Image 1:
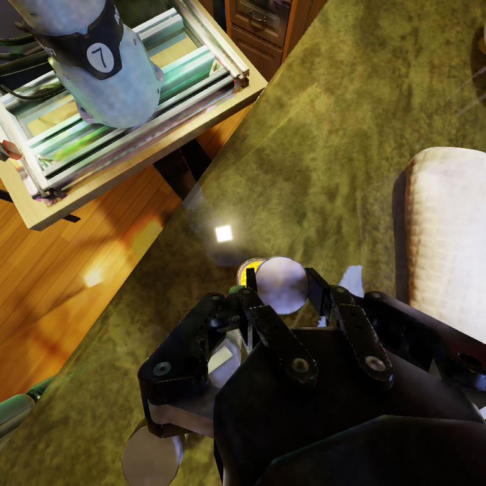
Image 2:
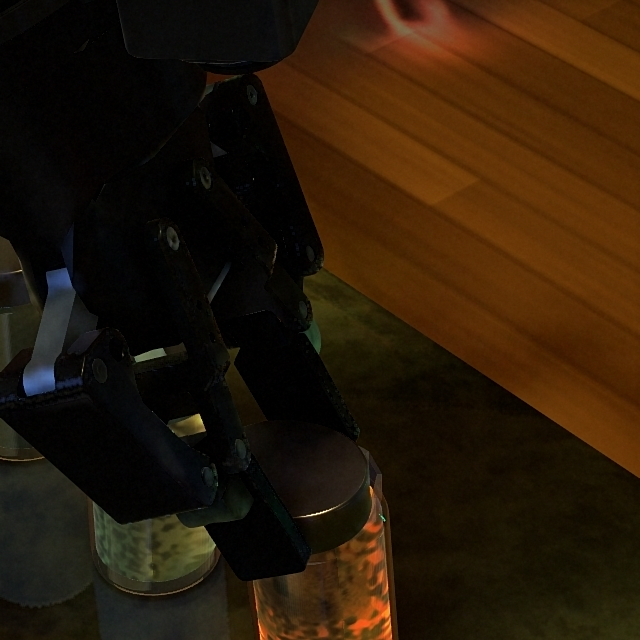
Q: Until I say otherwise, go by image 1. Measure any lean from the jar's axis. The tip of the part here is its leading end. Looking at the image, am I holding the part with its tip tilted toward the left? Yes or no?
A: No
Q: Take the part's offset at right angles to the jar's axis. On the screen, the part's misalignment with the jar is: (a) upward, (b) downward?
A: (b) downward
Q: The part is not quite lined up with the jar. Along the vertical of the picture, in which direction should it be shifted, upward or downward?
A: Upward
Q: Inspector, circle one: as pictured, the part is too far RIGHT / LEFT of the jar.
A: Right
